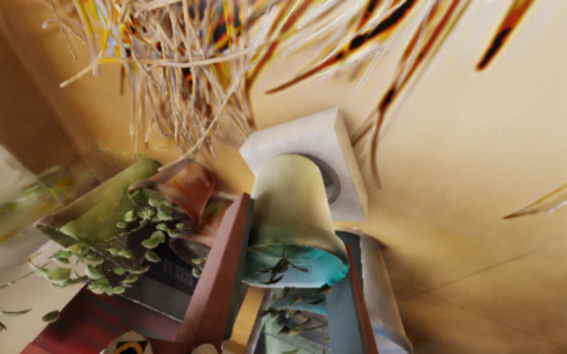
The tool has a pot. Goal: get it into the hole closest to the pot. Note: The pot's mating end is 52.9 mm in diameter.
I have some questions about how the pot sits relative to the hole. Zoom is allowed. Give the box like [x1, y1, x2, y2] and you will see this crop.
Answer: [30, 4, 380, 354]
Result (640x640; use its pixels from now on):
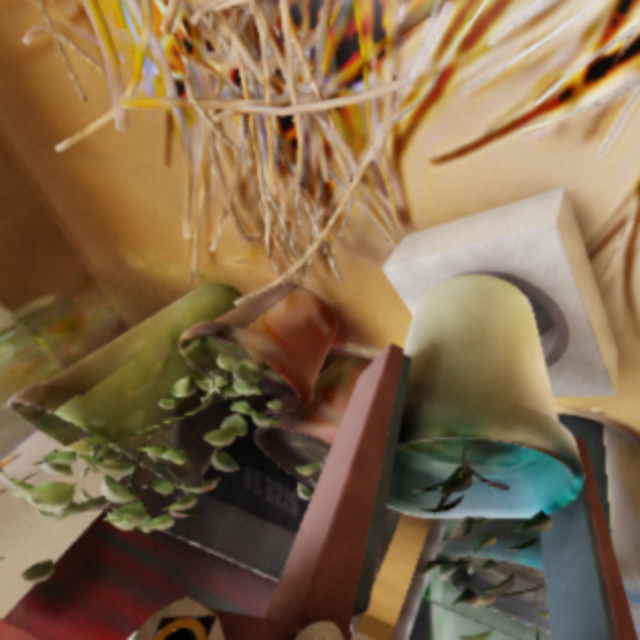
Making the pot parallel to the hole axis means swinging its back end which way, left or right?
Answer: left
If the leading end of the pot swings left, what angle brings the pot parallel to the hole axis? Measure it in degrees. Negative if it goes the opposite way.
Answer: -15
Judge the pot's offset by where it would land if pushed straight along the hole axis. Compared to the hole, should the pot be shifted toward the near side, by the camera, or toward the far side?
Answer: Toward the far side, 16.0 mm.
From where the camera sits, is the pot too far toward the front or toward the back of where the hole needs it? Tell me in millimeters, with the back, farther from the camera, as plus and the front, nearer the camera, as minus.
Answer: -16.0 mm
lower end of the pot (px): (474,316)
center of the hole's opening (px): (495,328)
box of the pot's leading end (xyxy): [418, 272, 530, 351]
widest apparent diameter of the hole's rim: 120 px
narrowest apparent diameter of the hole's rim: 81 px
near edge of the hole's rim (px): (513,286)
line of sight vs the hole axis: 47°
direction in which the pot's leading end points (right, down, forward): [0.04, -0.71, 0.70]
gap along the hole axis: 12.6 mm
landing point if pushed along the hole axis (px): (481,297)
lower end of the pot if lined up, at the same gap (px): (489,347)
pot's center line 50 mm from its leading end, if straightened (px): (433,413)
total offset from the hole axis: 19.6 mm
